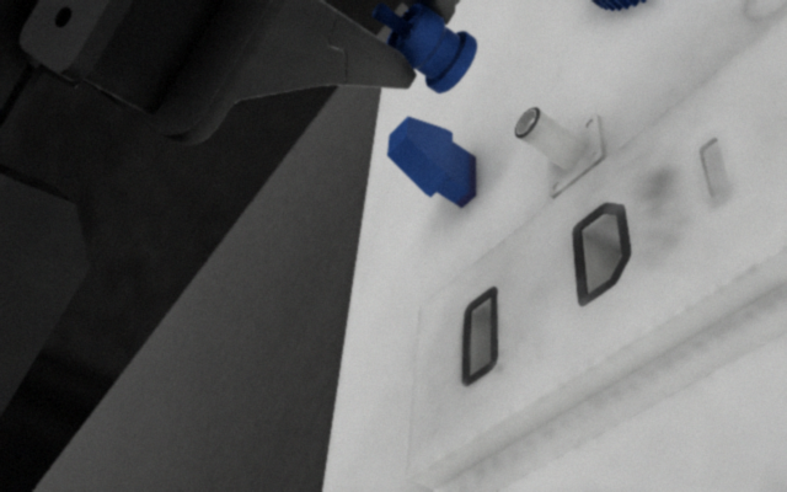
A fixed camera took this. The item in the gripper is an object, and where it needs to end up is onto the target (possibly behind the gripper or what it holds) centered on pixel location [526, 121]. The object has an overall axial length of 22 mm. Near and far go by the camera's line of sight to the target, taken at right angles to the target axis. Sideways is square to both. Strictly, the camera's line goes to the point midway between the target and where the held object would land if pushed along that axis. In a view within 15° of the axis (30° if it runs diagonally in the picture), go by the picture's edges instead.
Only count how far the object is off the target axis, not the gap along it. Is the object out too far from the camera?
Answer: No
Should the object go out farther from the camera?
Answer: Yes
